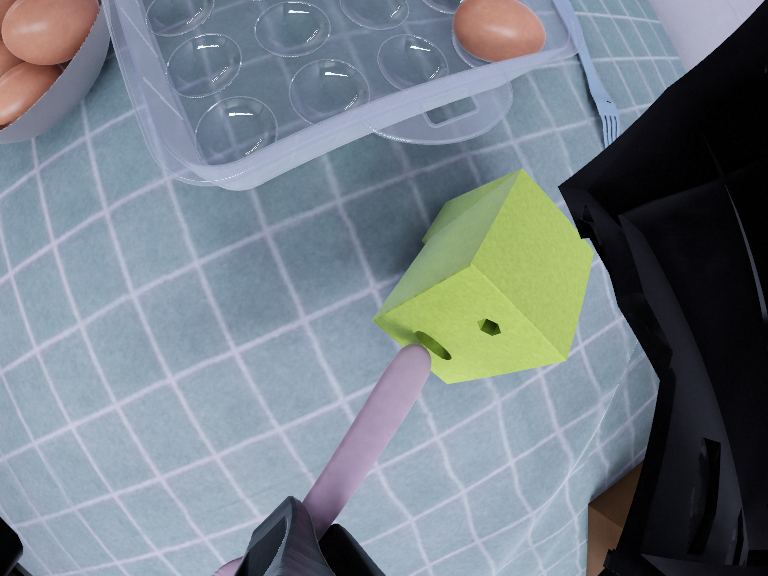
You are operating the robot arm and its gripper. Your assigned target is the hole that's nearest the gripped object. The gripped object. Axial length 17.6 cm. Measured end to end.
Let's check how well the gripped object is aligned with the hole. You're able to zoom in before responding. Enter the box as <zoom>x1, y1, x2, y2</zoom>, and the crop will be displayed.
<zoom>320, 300, 510, 490</zoom>
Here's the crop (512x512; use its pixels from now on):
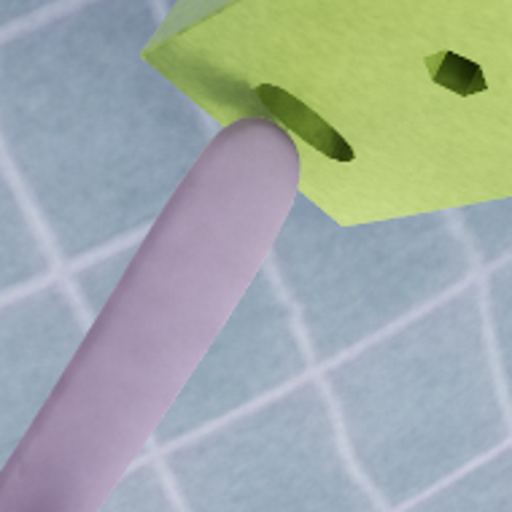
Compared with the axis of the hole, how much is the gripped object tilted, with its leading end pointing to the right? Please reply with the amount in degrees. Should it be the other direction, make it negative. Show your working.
Leading end at x=278, y=127
50 mm back along its center line: x=90, y=418
If it were straight, that would be at x=95, y=421
The difference has a component of 5.6 px to the left
At about 7.79 px/mm, that's 5.6 / 7.79 = 0.7 mm
Its rear end leans asin(0.7 / 50) = 1° that way, so its leading end points to the right
Answer: 1
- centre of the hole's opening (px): x=305, y=123
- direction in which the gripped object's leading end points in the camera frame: [0.52, -0.69, 0.50]
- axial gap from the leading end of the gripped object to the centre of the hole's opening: 2.6 mm
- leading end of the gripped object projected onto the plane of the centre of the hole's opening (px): x=287, y=113
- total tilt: 1 degree
